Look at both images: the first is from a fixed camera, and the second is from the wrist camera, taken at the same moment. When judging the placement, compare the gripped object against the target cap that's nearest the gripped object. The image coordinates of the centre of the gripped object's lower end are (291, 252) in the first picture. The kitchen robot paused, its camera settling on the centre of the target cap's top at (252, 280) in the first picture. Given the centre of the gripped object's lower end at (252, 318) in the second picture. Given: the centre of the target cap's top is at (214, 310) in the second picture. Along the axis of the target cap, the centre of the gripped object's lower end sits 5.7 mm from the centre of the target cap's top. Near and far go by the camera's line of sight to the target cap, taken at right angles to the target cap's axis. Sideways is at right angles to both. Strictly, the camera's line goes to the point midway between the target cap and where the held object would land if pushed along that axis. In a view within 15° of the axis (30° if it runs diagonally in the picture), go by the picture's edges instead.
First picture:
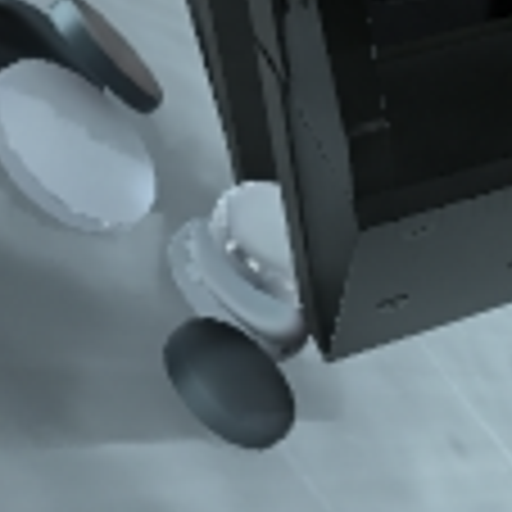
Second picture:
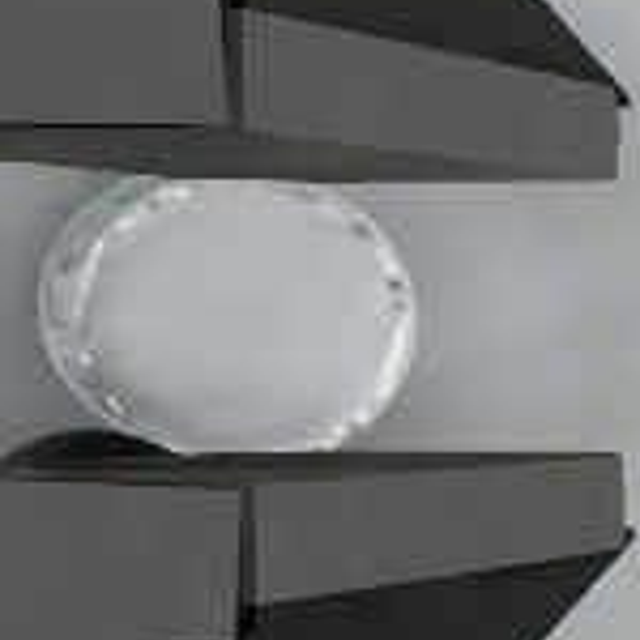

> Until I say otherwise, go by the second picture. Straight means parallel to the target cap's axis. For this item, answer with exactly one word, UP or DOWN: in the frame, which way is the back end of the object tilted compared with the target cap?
UP
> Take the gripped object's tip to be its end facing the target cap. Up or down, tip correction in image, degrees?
Up 6°
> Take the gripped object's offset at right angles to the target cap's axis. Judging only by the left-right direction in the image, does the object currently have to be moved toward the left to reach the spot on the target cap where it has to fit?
Yes
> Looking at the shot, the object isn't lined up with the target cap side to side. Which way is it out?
Right
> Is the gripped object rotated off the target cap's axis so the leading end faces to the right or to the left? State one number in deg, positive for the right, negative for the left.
17
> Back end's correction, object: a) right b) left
a
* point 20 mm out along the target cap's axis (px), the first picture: (374, 173)
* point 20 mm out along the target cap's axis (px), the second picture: (299, 344)
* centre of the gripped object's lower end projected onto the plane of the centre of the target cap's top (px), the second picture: (229, 309)
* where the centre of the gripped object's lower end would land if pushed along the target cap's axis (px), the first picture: (257, 282)
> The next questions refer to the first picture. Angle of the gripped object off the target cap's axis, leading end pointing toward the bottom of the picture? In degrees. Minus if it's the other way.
15
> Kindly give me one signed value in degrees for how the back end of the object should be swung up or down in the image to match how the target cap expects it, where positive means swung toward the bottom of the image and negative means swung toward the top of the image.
+15°
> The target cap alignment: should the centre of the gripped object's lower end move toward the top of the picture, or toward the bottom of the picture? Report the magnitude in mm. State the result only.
up, 1 mm
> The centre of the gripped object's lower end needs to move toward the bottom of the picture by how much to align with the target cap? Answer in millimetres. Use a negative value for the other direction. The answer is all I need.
-1
